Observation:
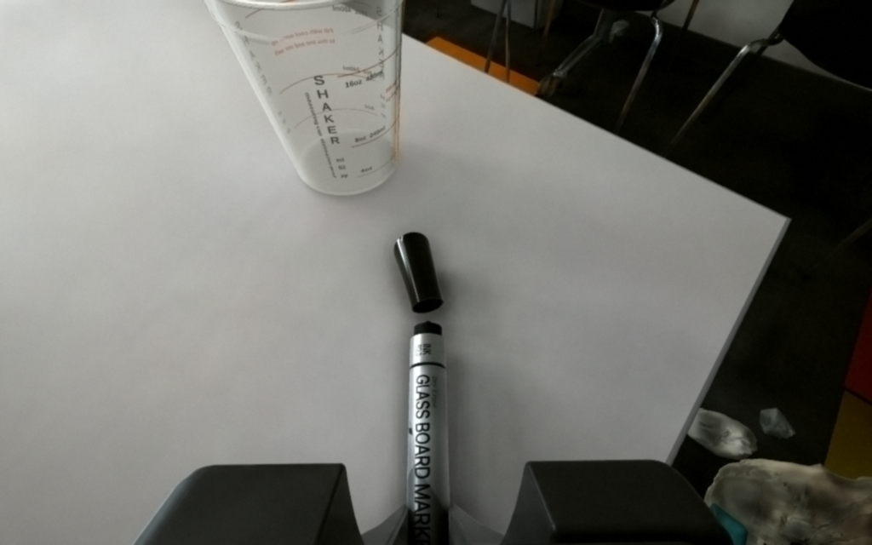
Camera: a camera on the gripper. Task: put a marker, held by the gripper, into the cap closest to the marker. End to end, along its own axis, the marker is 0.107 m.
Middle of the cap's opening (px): (427, 305)
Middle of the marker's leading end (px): (427, 321)
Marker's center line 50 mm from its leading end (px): (428, 433)
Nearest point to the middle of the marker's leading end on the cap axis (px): (432, 322)
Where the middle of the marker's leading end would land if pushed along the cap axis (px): (423, 304)
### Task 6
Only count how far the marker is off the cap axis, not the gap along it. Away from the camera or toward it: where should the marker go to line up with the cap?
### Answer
Away from it
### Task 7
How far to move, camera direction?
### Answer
2.9 mm away from the camera.
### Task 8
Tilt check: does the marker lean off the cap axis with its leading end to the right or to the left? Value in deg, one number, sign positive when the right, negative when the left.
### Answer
+13
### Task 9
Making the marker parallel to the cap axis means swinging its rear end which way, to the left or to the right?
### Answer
Right
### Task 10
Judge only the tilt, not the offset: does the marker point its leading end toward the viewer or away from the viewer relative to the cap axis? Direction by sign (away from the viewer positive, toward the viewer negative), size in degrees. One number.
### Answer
+4
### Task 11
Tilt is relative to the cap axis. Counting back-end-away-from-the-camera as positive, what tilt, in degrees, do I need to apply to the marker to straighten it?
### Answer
4 degrees
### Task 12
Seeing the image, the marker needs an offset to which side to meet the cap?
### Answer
The right
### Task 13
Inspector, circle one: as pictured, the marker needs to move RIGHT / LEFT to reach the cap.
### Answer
Right
